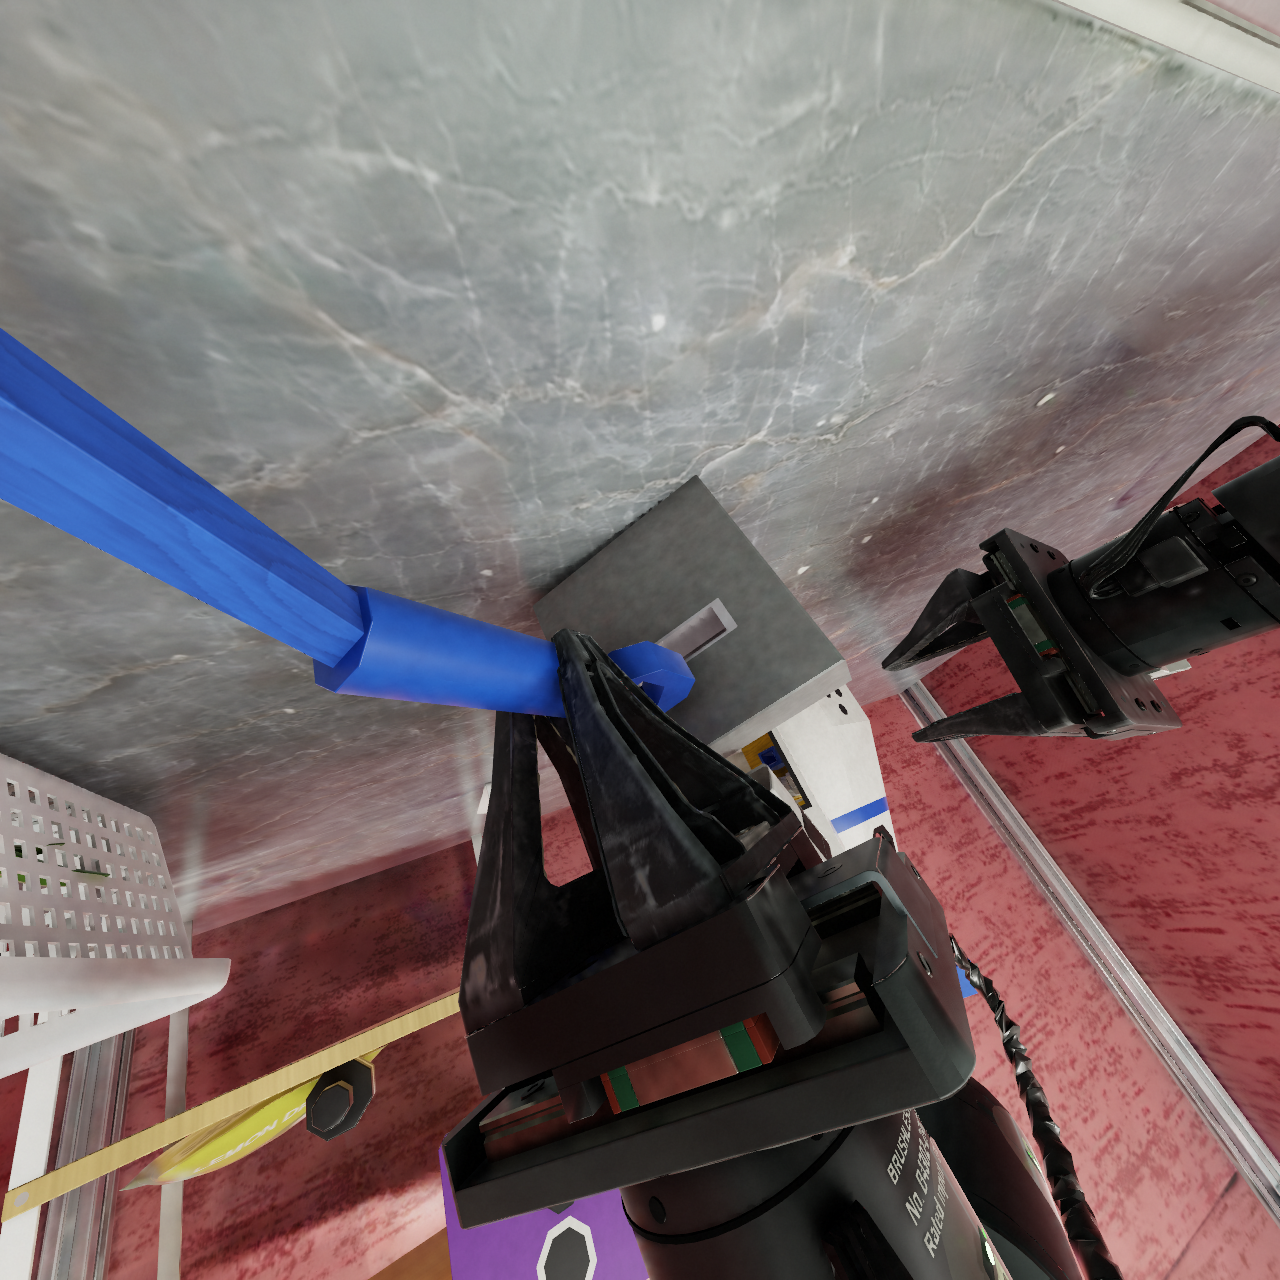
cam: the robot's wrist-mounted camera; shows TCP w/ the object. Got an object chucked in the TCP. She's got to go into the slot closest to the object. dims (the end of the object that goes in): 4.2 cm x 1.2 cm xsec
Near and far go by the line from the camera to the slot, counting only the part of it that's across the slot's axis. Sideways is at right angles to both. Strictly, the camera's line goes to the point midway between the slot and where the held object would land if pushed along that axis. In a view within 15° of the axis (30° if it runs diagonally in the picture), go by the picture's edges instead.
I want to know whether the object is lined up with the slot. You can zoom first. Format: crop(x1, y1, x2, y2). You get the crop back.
crop(180, 310, 840, 970)
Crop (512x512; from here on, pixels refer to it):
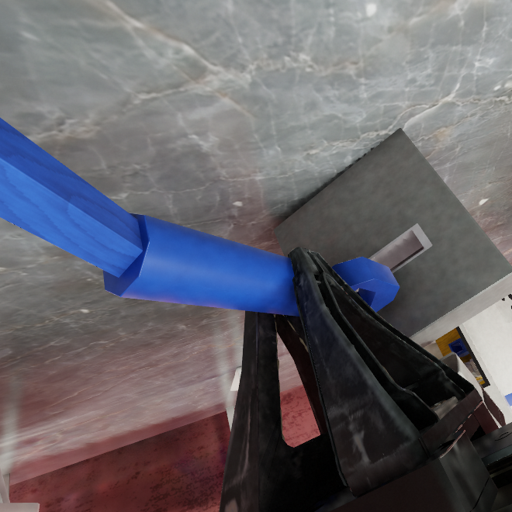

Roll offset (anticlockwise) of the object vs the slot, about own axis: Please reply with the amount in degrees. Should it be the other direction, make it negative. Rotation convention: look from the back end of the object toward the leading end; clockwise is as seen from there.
-1

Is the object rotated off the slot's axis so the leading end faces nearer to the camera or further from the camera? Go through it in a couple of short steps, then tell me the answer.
Leading end at (370, 303)
50 mm back along its center line: (306, 290)
If it were straight, that would be at (316, 280)
The difference has a component of 4.6 px further from the camera
At about 2.05 px/mm, that's 4.6 / 2.05 = 2.2 mm
Its back end leans asin(2.2 / 50) = 3° that way, so its leading end points nearer to the camera
Answer: nearer

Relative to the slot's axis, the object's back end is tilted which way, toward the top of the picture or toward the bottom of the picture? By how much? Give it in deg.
6° down

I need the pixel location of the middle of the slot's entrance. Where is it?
(384, 262)

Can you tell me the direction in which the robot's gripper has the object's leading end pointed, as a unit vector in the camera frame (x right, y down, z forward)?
[0.53, 0.21, 0.82]

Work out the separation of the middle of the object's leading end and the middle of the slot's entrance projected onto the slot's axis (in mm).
5.5

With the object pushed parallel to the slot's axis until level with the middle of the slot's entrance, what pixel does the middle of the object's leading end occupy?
(374, 304)

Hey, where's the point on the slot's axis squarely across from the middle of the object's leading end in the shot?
(380, 259)
